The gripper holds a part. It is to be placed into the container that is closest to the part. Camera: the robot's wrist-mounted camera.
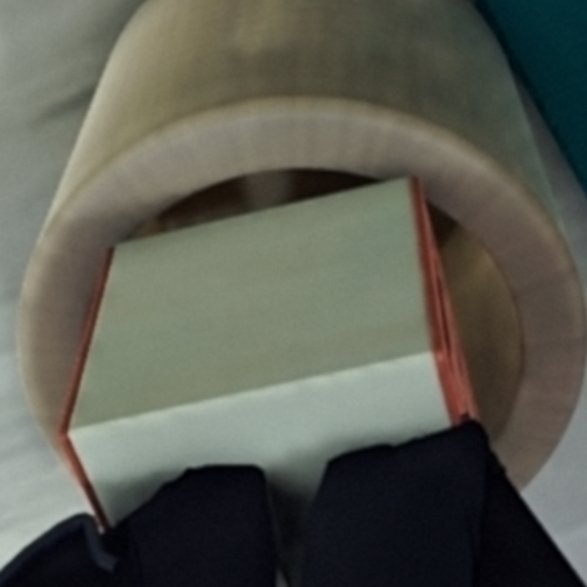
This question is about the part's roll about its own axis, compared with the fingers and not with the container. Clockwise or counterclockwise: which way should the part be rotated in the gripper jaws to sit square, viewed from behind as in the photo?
Clockwise
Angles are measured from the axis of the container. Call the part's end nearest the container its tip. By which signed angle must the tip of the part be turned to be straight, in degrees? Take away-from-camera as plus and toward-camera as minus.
+1.6°
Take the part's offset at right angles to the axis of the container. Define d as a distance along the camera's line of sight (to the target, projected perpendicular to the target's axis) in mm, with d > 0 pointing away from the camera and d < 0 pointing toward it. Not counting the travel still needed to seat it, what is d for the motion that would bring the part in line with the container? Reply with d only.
4.9
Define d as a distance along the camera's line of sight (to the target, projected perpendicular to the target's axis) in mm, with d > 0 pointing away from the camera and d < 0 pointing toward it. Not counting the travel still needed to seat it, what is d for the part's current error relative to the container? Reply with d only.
-4.9
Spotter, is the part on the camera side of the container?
Yes
